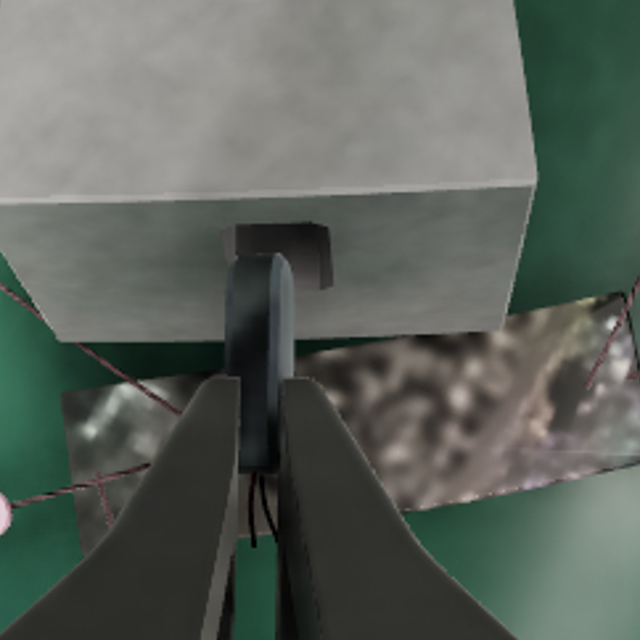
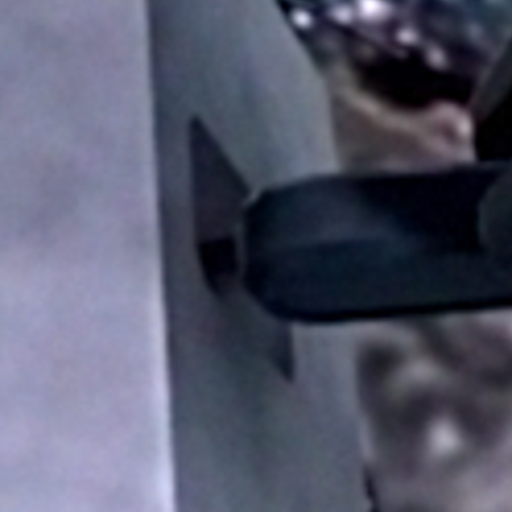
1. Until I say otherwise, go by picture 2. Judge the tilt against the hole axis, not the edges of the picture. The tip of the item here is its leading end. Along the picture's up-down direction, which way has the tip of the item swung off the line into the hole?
Upward
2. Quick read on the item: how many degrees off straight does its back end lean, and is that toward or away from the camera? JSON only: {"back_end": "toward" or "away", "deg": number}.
{"back_end": "away", "deg": 9}
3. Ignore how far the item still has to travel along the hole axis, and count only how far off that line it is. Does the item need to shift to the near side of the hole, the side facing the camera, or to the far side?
far
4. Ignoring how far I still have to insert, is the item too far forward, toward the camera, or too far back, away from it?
It's too far forward.
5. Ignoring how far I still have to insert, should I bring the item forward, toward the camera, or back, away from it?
I should bring it back.
